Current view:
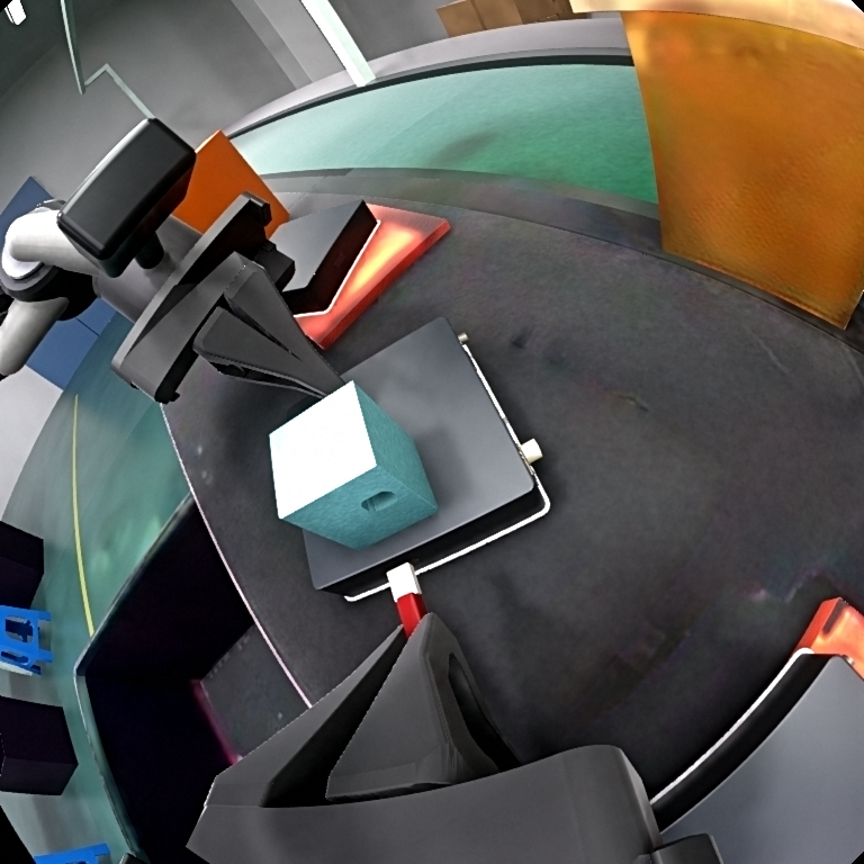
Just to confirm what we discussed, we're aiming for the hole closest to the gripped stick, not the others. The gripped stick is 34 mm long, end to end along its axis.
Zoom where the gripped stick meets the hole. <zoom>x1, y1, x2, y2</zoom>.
<zoom>290, 440, 500, 650</zoom>
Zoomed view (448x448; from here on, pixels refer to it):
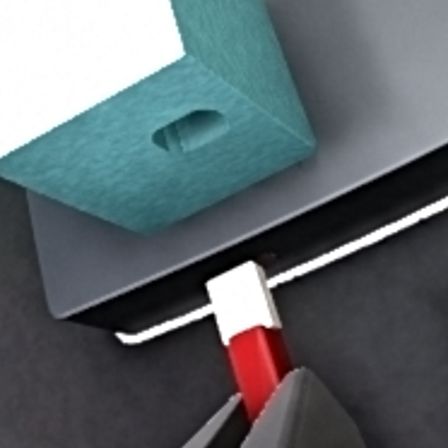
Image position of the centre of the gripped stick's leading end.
(234, 274)
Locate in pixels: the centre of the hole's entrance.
(191, 131)
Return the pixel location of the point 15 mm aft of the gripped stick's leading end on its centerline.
(262, 365)
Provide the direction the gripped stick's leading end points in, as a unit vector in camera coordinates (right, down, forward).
[-0.30, -0.71, 0.64]
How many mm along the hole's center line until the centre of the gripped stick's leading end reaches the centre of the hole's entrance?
23.5 mm
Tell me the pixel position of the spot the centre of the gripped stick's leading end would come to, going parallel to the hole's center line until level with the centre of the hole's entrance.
(194, 142)
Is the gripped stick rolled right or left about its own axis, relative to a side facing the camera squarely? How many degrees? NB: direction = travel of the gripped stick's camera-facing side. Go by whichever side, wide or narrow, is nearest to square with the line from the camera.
left, 24°
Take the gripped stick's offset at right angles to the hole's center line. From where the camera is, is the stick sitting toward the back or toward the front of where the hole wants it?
back
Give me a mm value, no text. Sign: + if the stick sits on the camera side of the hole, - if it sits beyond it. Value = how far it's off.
-3.9
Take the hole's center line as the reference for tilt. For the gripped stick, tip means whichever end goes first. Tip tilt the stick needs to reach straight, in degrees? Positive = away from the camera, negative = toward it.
-5°
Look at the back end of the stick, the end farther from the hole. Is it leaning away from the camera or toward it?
Toward it
